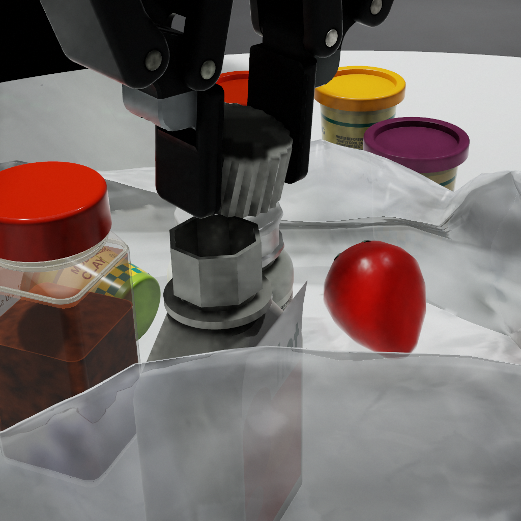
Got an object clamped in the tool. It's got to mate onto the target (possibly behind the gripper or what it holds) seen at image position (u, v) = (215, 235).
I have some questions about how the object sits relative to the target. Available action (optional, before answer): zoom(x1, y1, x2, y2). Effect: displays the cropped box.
zoom(150, 90, 340, 280)
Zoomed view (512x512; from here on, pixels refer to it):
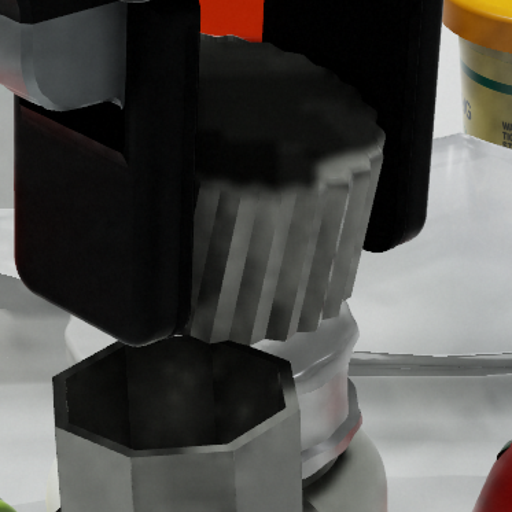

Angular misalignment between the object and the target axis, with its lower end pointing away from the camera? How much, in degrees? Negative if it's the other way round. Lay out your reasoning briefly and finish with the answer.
If it were straight, the object would be seen about 64° from end-on
It's seen about 57° from end-on
Its upper end leans 64 - 57 = 7° closer to the camera, so its lower end points farther from the camera
So: +7

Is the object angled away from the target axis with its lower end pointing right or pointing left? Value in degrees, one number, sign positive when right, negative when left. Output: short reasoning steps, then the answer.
Lower end at (205, 255)
10 mm back along its center line: (221, 178)
If it were straight, that would be at (202, 171)
The difference has a component of 19.2 px right
At about 9.33 px/mm, that's 19.2 / 9.33 = 2.1 mm
Its upper end leans asin(2.1 / 10) = 12° that way, so its lower end points left
So: -12

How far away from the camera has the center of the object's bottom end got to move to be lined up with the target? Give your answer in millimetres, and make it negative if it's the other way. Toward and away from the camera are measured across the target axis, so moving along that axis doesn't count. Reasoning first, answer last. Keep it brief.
Lower end at (205, 255), target at (175, 393)
Gap along the axis ≈ 8.4 mm
Pushed straight on, it lands at (208, 323)
Its miss has a component of 68.7 px farther from the camera
Scale that way ≈ 4.42 px/mm
Offset = 68.7 / 4.42 = 15.5 mm
So: -15.5
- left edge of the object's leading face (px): (55, 235)
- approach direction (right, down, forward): [0.02, 0.86, 0.51]
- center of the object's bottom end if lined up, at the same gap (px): (172, 323)
